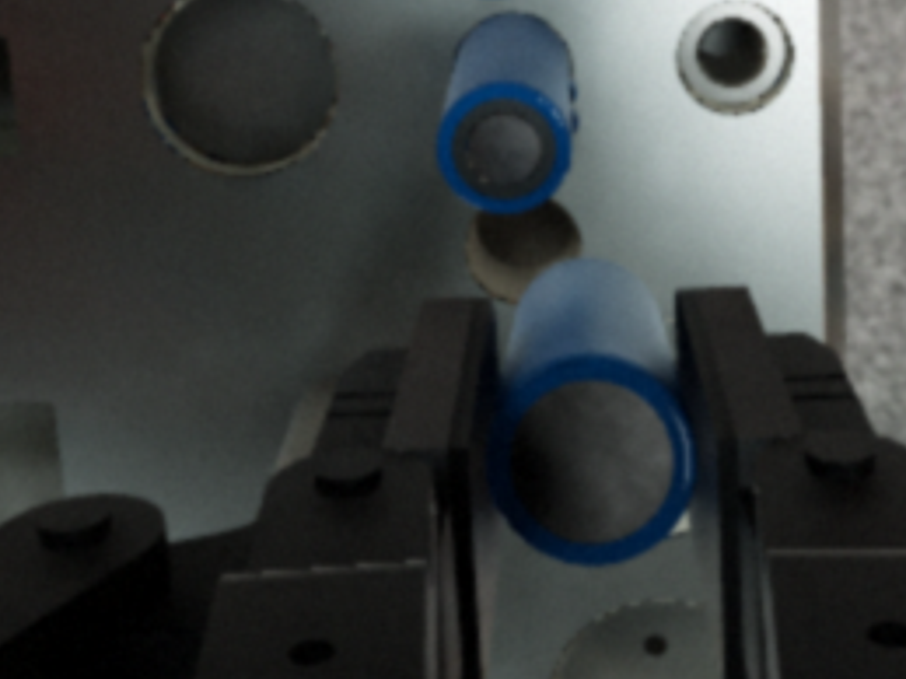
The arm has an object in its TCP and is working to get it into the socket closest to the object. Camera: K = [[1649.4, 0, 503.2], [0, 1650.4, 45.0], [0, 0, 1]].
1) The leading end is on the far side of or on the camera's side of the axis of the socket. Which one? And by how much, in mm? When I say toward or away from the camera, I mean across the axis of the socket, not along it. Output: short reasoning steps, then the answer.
Leading end at (587, 329), socket at (523, 248)
Gap along the axis ≈ 66.3 mm
Pushed straight in, it lands at (576, 180)
Its miss has a component of 67.0 px towards the camera
Scale that way ≈ 5.89 px/mm
Offset = 67.0 / 5.89 = 11.4 mm
Answer: Camera's side, 11.4 mm
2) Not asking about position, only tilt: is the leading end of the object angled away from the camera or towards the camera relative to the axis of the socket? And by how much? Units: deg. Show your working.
Leading end at (587, 329)
50 mm back along its center line: (590, 424)
If it were straight, that would be at (602, 525)
The difference has a component of 96.4 px towards the camera
At about 10.01 px/mm, that's 96.4 / 10.01 = 9.6 mm
Its tail end leans asin(9.6 / 50) = 11° that way, so its leading end points away from the camera
Answer: Away, 11°
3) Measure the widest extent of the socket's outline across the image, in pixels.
113 px
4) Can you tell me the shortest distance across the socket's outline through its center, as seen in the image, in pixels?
106 px
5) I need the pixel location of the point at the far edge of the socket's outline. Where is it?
(524, 302)
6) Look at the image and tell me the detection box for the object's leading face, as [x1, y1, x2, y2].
[514, 256, 661, 403]
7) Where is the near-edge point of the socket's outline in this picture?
(522, 193)
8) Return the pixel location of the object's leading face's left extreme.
(514, 330)
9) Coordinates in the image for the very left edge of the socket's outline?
(466, 249)
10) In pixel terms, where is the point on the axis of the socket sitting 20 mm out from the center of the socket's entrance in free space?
(521, 290)
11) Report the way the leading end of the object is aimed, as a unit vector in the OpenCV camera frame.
[0.05, 0.00, 1.00]
